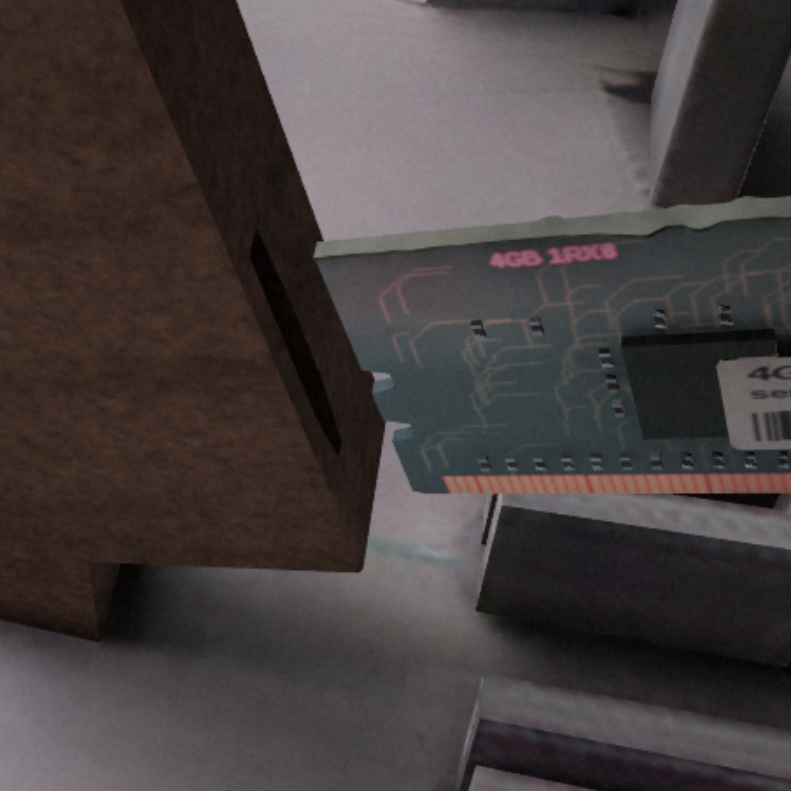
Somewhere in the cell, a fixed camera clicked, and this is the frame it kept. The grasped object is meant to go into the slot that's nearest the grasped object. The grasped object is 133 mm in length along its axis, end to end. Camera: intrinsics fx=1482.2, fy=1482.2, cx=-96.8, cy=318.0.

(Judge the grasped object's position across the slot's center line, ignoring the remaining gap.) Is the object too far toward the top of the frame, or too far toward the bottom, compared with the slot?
Too far toward the bottom

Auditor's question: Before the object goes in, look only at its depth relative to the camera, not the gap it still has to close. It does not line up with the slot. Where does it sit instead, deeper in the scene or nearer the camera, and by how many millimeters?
Nearer the camera, 21.0 mm

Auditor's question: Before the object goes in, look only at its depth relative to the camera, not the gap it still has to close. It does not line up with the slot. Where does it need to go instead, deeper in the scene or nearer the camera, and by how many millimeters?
Deeper in the scene, 21.0 mm
